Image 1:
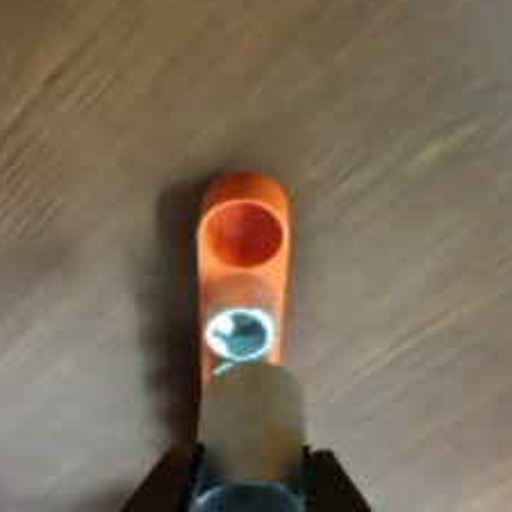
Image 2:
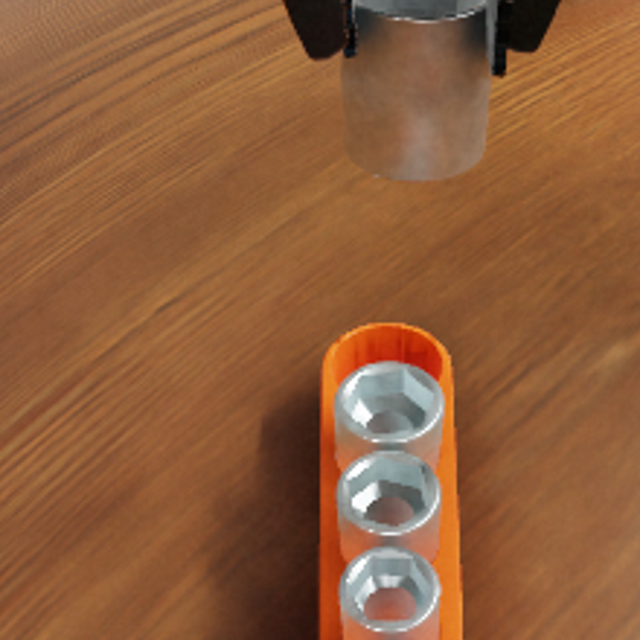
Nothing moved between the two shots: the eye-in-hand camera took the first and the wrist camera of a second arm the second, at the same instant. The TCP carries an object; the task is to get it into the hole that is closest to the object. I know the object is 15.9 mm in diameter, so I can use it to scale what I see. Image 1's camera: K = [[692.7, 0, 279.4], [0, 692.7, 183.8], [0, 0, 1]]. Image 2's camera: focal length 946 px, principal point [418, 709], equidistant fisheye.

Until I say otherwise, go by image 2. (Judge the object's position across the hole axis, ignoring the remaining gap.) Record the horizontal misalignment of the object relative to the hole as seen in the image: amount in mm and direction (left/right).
3 mm right
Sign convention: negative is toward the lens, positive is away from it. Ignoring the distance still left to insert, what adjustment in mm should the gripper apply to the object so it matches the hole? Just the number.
2
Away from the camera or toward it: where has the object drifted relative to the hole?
Toward it
